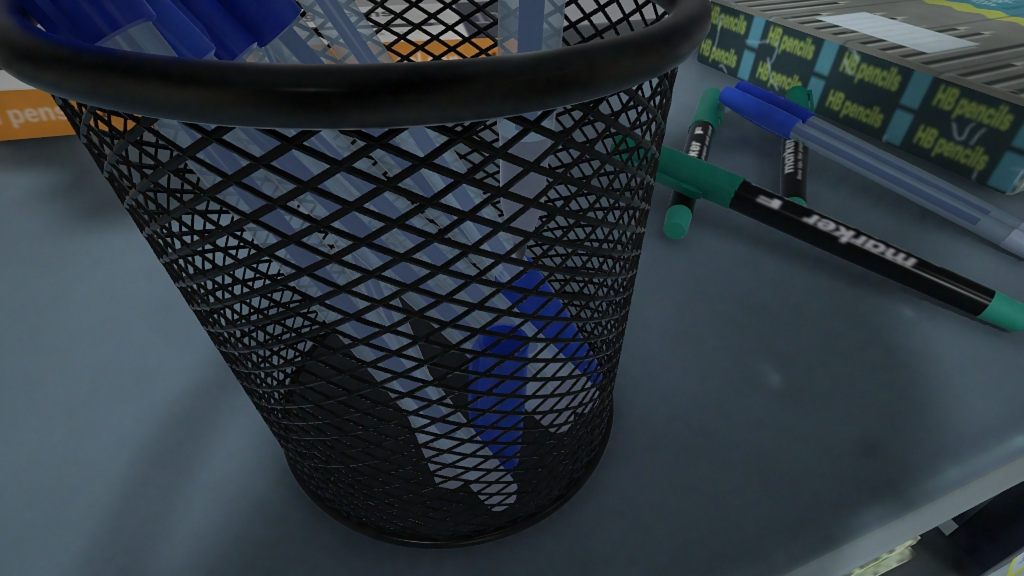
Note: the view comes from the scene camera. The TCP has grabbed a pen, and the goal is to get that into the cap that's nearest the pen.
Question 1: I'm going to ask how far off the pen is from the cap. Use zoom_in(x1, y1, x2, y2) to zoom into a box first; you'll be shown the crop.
zoom_in(380, 100, 690, 410)
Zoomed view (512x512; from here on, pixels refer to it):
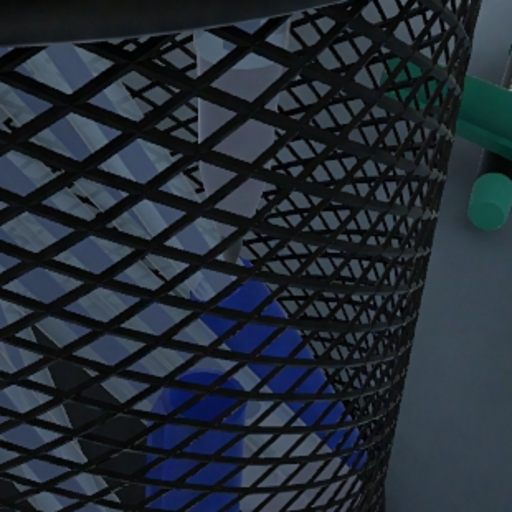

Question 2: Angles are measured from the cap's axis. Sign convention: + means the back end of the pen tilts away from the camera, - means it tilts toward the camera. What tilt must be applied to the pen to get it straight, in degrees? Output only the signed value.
+6.0

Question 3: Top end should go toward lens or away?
away

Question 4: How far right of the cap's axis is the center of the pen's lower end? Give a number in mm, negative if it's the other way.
2.2

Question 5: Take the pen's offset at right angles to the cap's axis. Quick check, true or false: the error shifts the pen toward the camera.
False

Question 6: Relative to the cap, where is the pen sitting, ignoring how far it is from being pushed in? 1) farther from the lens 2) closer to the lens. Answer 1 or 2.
1

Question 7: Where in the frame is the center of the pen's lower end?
(229, 273)

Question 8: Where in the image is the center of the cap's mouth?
(203, 396)

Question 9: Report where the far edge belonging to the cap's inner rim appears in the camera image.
(204, 372)

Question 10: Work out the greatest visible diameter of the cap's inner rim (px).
70 px

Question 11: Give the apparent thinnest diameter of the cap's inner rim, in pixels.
49 px

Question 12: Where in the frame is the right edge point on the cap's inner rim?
(238, 397)

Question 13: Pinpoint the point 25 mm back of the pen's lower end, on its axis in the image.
(240, 44)

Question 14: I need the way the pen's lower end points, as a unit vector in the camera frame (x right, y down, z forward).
[-0.03, 0.70, 0.71]

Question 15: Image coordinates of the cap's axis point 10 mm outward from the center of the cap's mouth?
(205, 325)

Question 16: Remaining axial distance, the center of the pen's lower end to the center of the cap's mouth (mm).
15.0 mm

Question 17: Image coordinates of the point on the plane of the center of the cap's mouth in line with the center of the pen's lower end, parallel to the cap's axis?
(224, 382)

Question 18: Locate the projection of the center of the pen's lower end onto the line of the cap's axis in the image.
(206, 287)
